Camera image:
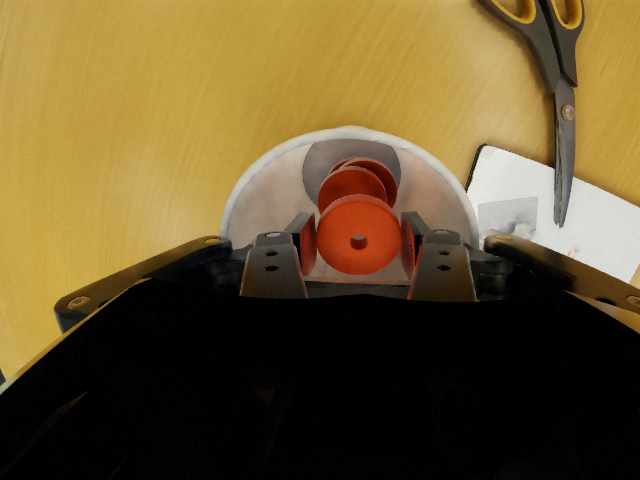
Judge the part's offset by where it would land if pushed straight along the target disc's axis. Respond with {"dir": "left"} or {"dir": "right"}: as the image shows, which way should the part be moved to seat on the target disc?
{"dir": "left"}
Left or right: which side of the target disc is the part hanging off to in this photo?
right
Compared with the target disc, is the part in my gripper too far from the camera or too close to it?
It's too far from the camera.
